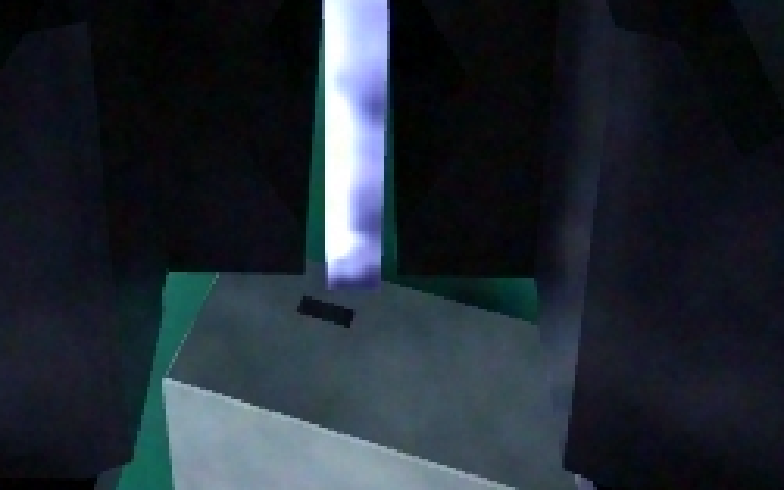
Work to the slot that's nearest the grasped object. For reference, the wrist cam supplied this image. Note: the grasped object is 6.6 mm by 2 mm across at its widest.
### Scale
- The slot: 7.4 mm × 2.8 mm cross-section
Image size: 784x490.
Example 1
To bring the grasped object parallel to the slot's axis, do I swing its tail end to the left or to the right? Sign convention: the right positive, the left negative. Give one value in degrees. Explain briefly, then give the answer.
Leading end at (353, 283)
30 mm back along its center line: (355, 109)
If it were straight, that would be at (362, 110)
The difference has a component of 6.5 px to the left
At about 9.08 px/mm, that's 6.5 / 9.08 = 0.7 mm
Its tail end leans asin(0.7 / 30) = 1° that way, so its leading end points to the right
Final answer: +1
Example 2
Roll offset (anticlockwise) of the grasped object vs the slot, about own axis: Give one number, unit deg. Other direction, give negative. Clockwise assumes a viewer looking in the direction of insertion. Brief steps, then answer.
Across its leading end, its midline runs from (327, 282) to (380, 284)
Matched to the slot, that would run from (328, 276) to (379, 290)
So it's rolled about 16° anticlockwise
Final answer: +16
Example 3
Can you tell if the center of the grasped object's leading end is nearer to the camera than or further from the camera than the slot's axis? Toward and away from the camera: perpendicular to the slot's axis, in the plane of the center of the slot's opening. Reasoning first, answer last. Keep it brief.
Leading end at (353, 283), slot at (325, 311)
Gap along the axis ≈ 10.9 mm
Pushed straight in, it lands at (351, 336)
Its miss has a component of 24.1 px nearer to the camera
Scale that way ≈ 6.43 px/mm
Offset = 24.1 / 6.43 = 3.7 mm
Final answer: Nearer
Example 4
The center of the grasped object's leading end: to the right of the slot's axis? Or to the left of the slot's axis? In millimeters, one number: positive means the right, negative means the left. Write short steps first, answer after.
Leading end at (353, 283), slot at (325, 311)
Gap along the axis ≈ 10.9 mm
Pushed straight in, it lands at (351, 336)
Its miss has a component of 26.5 px to the right
Scale that way ≈ 7.6 px/mm
Offset = 26.5 / 7.6 = 3.5 mm
Final answer: +3.5
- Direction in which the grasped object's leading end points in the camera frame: [0.00, 0.80, 0.59]
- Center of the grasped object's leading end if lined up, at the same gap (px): (327, 258)
